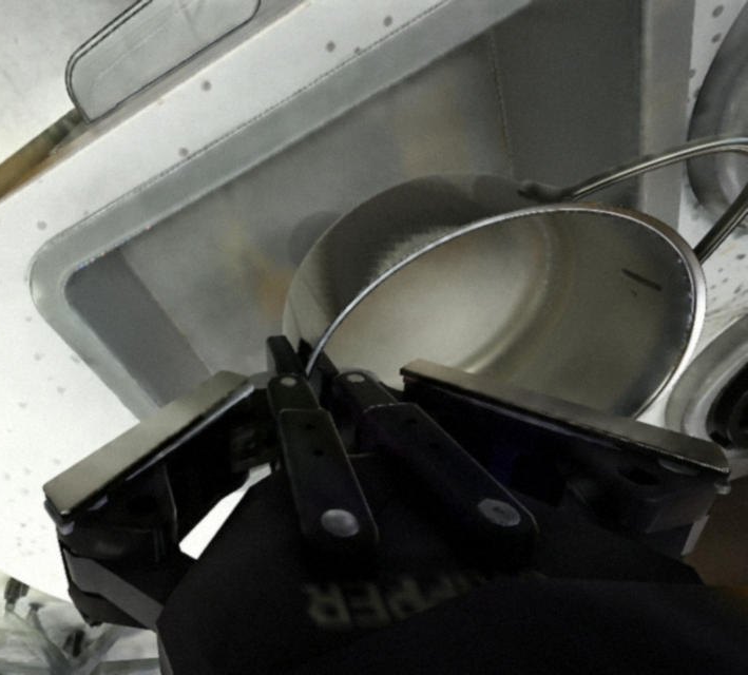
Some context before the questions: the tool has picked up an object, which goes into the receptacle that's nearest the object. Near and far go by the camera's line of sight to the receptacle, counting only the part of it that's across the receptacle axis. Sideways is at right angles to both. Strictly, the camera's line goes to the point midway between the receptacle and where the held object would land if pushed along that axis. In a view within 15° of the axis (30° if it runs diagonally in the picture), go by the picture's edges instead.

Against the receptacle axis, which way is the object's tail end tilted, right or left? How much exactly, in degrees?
0 degrees
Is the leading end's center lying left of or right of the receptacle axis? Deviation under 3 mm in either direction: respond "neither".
right
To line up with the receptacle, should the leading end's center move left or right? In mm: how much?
left, 15.7 mm
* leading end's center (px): (409, 302)
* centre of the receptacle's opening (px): (363, 304)
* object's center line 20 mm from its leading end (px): (429, 326)
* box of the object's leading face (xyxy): [294, 184, 531, 389]
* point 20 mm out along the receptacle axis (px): (380, 328)
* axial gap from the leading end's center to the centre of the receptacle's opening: 1.5 mm
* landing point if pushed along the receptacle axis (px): (407, 300)
